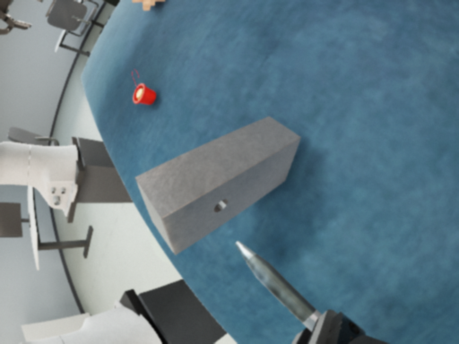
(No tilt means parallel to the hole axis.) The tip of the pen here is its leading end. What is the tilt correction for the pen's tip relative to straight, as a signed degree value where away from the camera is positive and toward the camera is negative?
-6°
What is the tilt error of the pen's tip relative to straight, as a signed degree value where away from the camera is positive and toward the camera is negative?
+6°
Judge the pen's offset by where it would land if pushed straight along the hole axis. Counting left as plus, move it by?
-7.7 mm
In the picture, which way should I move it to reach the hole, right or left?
right
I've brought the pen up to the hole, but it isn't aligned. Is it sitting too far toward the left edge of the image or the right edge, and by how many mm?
The left edge, 7.7 mm
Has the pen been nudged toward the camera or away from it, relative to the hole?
Toward it
